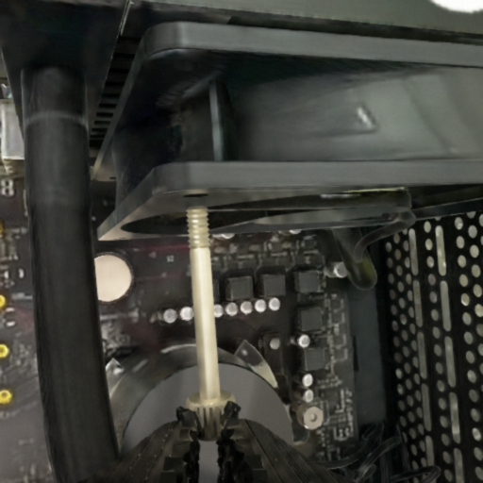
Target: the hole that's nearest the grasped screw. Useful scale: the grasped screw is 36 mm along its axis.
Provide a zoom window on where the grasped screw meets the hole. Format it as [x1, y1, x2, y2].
[80, 150, 330, 400]
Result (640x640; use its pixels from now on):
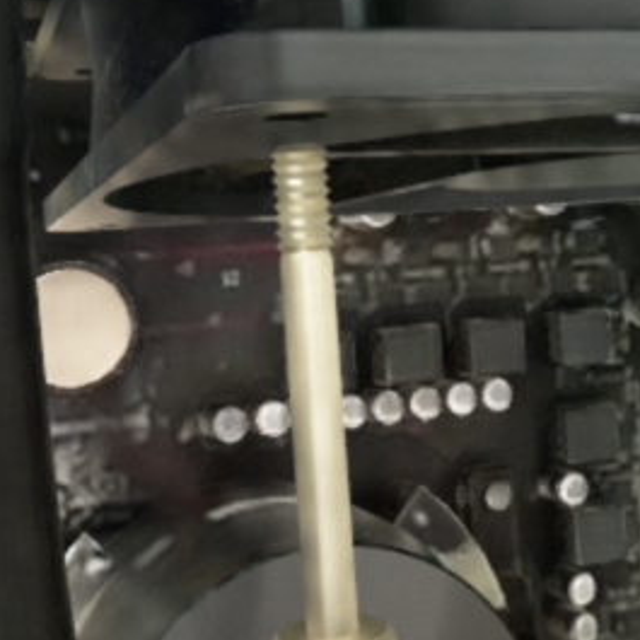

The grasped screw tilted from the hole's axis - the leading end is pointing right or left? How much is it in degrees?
0°
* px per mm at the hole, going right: 16.1
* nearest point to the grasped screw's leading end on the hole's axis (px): [298, 147]
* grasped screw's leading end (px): [297, 144]
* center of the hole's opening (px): [296, 116]
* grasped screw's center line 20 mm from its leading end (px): [321, 470]
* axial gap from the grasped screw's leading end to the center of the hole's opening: 2 mm

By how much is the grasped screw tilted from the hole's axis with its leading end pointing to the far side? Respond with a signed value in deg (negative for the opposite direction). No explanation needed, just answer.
-3

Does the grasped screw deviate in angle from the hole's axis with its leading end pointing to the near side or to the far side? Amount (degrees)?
3° to the near side
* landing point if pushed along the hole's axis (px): [295, 113]
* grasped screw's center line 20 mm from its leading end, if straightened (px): [322, 473]
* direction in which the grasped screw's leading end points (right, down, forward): [-0.07, -1.00, -0.04]
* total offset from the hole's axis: 2 mm
